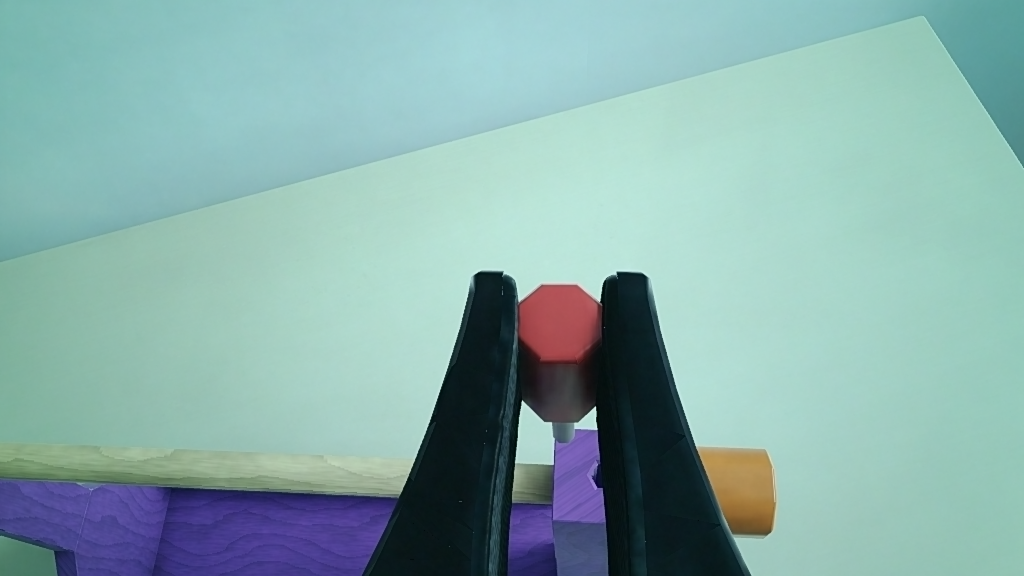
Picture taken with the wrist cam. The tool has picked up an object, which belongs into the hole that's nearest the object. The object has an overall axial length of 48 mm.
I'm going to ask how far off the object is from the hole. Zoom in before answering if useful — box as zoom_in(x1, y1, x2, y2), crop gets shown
zoom_in(490, 370, 670, 550)
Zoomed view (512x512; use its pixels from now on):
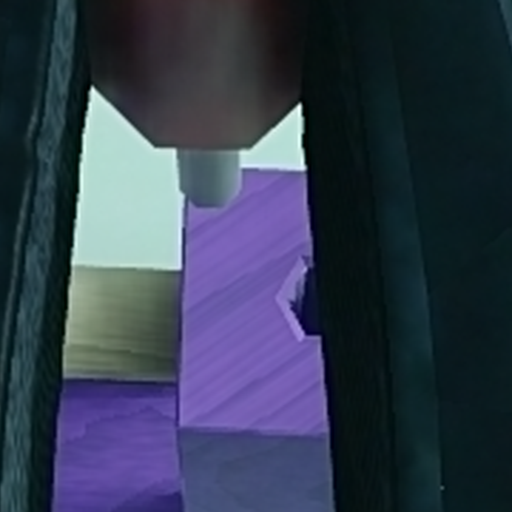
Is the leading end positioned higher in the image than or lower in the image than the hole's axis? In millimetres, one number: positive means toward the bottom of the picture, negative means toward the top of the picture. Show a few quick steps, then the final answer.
Leading end at (210, 195), hole at (325, 299)
Gap along the axis ≈ 41.8 mm
Pushed straight in, it lands at (213, 334)
Its miss has a component of 33.2 px toward the bottom of the picture
Scale that way ≈ 12.17 px/mm
Offset = 33.2 / 12.17 = 2.7 mm
=> 2.7
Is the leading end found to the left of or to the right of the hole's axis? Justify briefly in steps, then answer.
Leading end at (210, 195), hole at (325, 299)
Gap along the axis ≈ 41.8 mm
Pushed straight in, it lands at (213, 334)
Its miss has a component of 112.8 px to the left
Scale that way ≈ 12.21 px/mm
Offset = 112.8 / 12.21 = 9.2 mm
=> Left
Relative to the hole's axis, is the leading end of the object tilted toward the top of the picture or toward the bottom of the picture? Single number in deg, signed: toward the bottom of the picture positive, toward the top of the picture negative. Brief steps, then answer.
Leading end at (210, 195)
30 mm back along its center line: (202, 7)
If it were straight, that would be at (206, 48)
The difference has a component of 41.4 px toward the top of the picture
At about 17.01 px/mm, that's 41.4 / 17.01 = 2.4 mm
Its upper end leans asin(2.4 / 30) = 5° that way, so its leading end points toward the bottom of the picture
=> 5
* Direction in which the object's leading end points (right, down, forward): [0.07, 0.50, 0.86]
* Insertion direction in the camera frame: [0.06, 0.43, 0.90]
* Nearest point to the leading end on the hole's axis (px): (347, 153)
